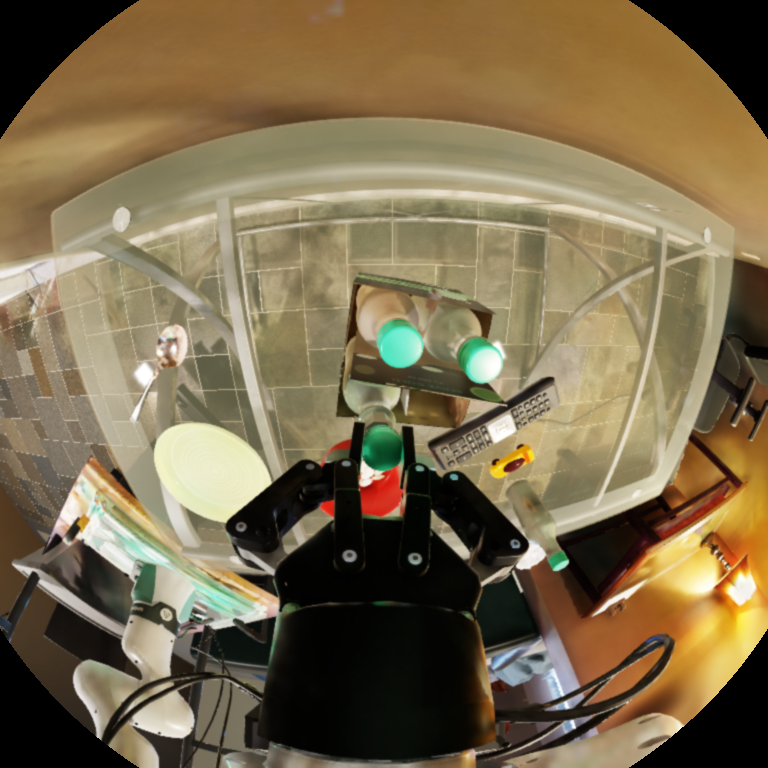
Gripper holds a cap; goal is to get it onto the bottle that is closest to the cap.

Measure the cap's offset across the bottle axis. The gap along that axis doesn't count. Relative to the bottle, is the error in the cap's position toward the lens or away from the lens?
Away from the lens
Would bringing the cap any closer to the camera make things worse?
No
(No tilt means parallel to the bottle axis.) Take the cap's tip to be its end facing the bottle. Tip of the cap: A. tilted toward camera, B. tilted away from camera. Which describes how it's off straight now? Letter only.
B
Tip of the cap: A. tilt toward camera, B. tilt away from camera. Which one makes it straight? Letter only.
A
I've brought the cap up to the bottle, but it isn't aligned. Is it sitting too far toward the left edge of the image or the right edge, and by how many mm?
The right edge, 1.3 mm
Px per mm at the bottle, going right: 1.5
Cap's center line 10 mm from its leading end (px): (382, 448)
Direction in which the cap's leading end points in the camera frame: [-0.04, -0.09, 1.00]
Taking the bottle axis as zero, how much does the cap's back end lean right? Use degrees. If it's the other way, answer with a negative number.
-1
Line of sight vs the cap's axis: 16°
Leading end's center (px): (381, 444)
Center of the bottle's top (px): (378, 434)
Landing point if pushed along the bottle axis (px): (381, 439)
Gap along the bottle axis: 5.2 mm
